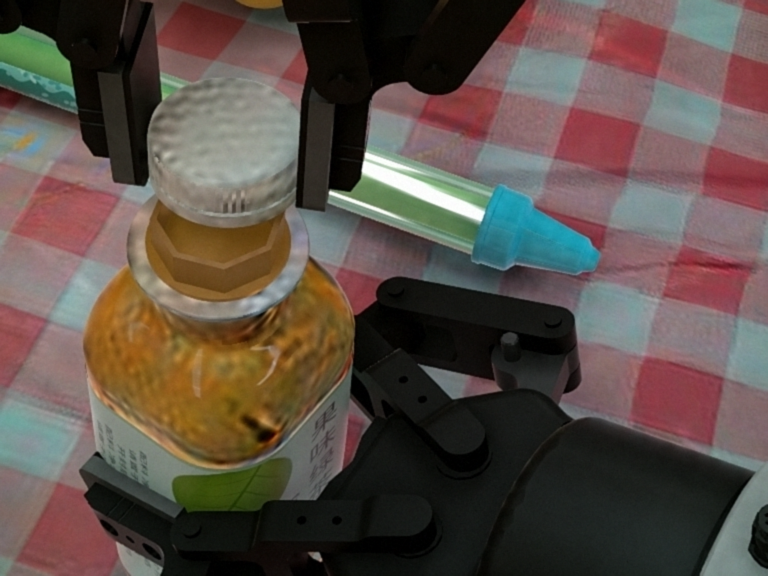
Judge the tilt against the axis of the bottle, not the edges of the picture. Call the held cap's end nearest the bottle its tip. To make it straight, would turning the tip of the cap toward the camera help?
No
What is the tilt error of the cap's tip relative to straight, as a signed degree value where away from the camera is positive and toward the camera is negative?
-5°
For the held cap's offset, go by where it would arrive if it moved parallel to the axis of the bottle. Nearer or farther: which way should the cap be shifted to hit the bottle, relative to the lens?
Nearer
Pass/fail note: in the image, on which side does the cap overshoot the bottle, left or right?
Right
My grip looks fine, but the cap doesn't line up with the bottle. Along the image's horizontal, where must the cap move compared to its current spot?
To the left of it.
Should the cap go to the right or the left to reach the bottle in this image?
The left
